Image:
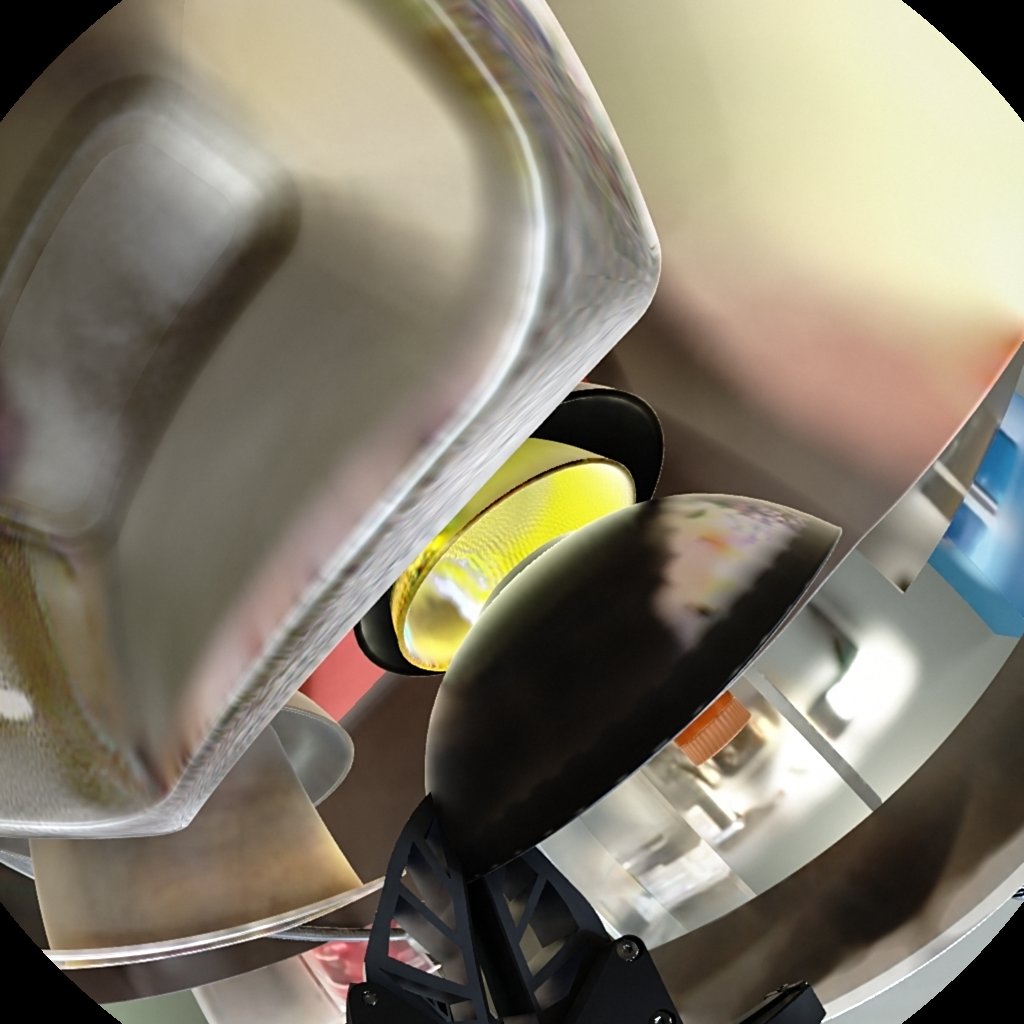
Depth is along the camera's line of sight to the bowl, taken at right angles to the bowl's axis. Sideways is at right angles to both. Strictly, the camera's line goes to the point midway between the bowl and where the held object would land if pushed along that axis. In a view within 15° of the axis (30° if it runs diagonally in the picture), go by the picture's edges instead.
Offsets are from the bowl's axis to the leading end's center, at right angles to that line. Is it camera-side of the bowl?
No.
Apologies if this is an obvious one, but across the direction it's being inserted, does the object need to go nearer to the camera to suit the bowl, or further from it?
nearer
